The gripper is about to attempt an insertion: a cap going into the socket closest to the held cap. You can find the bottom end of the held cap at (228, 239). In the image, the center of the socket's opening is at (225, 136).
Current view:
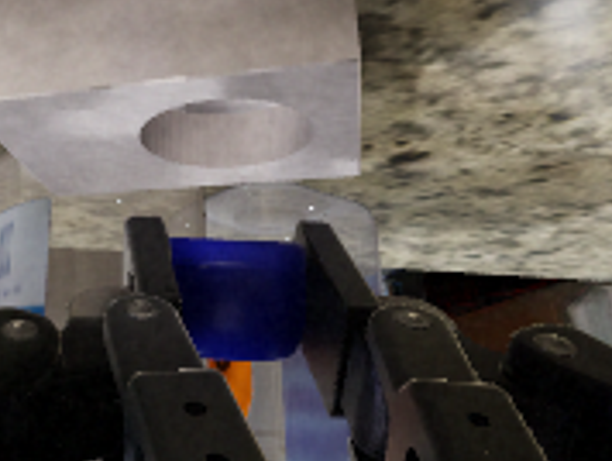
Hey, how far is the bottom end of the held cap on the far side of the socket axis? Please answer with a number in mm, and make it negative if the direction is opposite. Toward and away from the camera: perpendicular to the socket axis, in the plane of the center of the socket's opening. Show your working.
Leading end at (228, 239), socket at (225, 136)
Gap along the axis ≈ 21.8 mm
Pushed straight in, it lands at (225, 140)
Its miss has a component of 3.5 px away from the camera
Scale that way ≈ 1.85 px/mm
Offset = 3.5 / 1.85 = 1.9 mm
Answer: 1.9
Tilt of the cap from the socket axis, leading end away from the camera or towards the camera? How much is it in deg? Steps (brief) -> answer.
If it were straight, the cap would be seen about 74° from end-on
It's seen about 90° from end-on
Its back end leans 90 - 74 = 16° away from the camera, so its leading end points towards the camera
Answer: 16° towards
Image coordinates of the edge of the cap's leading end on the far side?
(229, 239)
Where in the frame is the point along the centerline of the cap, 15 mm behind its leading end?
(227, 314)
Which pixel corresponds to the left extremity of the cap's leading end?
(154, 236)
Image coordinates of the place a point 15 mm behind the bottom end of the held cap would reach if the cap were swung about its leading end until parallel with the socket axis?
(230, 313)
